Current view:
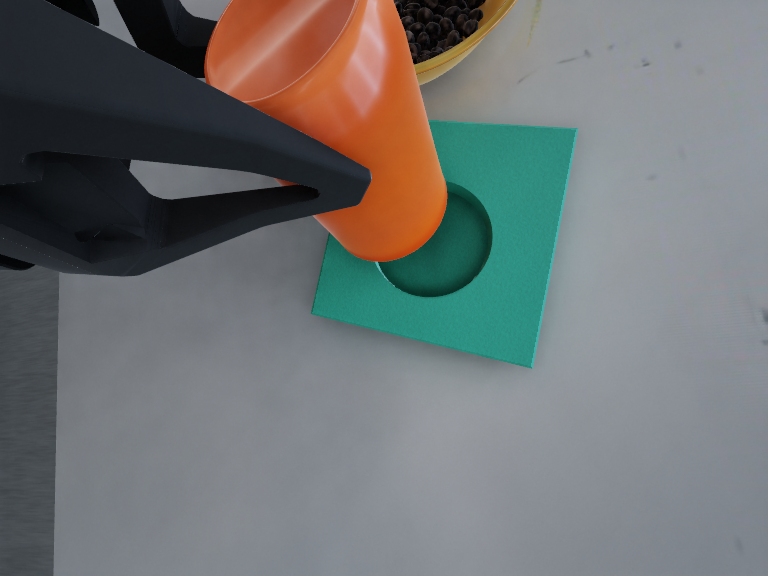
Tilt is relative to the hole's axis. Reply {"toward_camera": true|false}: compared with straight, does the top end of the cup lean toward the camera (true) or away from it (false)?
{"toward_camera": false}

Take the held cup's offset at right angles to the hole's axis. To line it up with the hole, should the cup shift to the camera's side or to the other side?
the camera's side

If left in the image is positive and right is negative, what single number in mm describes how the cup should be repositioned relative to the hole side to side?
-19.5 mm

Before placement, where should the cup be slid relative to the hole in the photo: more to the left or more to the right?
It should be slid more to the right.

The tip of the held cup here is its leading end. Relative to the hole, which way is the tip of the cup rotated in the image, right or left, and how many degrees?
Right, 5.6 degrees

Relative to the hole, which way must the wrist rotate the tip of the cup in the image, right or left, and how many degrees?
Left, 5.6 degrees

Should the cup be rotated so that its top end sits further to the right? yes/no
yes
